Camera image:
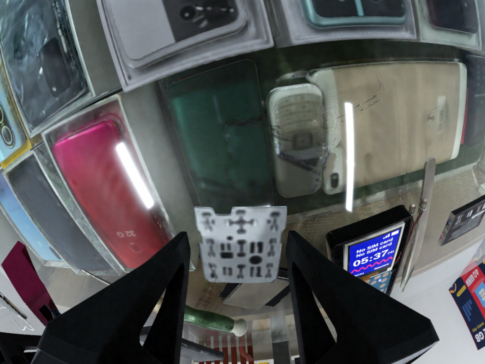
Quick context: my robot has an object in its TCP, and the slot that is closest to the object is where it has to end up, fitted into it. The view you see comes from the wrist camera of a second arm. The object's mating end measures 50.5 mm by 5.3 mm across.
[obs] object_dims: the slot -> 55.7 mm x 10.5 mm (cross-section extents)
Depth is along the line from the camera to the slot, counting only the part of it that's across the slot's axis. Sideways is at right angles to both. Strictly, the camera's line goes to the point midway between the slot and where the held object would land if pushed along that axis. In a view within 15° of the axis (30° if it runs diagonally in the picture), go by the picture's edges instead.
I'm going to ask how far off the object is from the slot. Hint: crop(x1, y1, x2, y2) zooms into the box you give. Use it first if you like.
crop(10, 264, 110, 364)
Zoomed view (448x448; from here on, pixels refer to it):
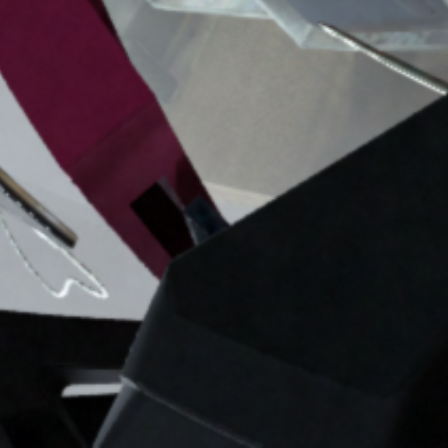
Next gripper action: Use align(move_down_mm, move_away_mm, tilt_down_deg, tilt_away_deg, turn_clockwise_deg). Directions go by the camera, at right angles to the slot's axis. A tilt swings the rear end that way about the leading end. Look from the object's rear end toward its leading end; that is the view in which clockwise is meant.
align(3.7, 0.3, 5, -2, -6)
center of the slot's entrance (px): (177, 232)
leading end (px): (202, 240)
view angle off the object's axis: 72 degrees
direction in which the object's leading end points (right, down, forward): [-0.84, -0.54, 0.00]
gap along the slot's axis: 5.0 mm
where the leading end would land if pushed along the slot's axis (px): (188, 222)
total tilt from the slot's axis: 6 degrees
